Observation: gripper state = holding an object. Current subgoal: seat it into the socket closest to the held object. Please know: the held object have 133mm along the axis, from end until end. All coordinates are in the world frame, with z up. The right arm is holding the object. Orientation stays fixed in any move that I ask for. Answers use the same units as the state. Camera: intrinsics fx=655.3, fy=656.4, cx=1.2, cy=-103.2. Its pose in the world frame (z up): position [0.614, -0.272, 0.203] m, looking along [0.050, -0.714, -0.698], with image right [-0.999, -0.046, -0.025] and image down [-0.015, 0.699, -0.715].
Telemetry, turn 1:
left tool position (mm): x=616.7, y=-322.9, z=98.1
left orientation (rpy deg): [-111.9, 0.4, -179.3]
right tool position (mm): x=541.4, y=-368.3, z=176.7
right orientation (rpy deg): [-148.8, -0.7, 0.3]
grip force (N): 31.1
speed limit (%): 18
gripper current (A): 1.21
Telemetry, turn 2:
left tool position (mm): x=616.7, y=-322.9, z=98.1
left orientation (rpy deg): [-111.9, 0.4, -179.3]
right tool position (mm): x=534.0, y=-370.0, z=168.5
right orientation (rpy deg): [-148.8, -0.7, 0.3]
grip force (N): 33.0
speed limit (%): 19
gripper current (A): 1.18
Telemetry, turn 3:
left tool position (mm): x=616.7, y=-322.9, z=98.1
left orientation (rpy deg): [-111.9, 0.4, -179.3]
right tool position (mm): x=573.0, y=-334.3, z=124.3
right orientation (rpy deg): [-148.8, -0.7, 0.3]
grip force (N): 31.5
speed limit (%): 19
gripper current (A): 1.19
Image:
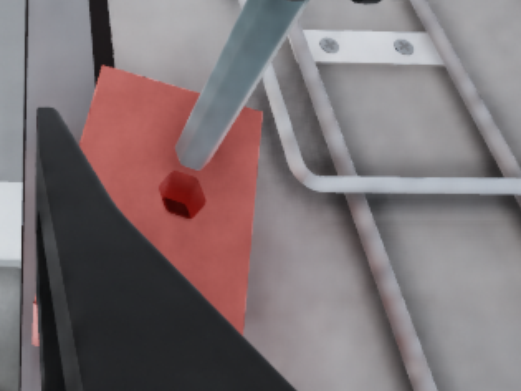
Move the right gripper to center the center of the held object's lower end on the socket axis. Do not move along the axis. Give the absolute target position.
x=574.9, y=-328.0, z=124.3

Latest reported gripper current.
1.19 A

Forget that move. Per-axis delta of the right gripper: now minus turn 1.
x=31.6, y=34.0, z=-52.4

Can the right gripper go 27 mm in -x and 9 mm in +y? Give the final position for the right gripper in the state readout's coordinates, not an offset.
x=546.0, y=-325.3, z=124.3
